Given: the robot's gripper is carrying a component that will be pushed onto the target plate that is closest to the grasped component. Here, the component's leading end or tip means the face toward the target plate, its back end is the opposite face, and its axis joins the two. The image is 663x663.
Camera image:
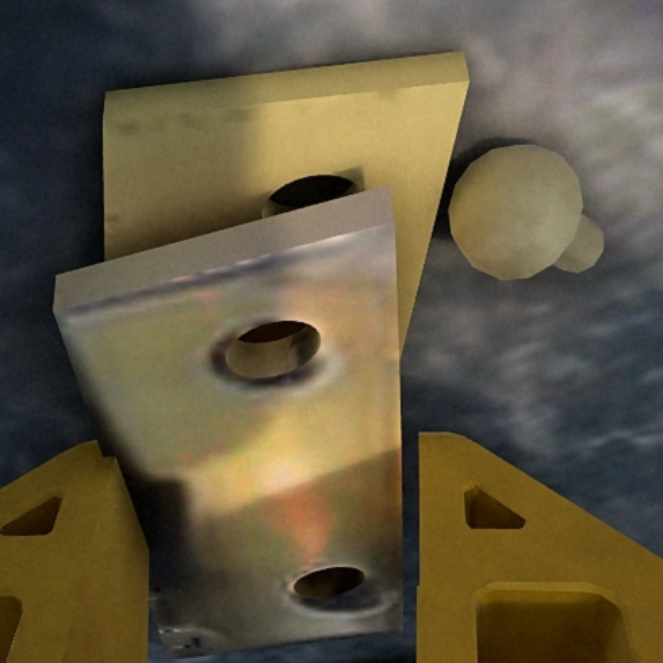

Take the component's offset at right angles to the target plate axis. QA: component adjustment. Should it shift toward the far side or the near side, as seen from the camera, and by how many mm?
Near side, 7.2 mm

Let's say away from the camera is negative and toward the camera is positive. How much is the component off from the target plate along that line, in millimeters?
-7.2 mm
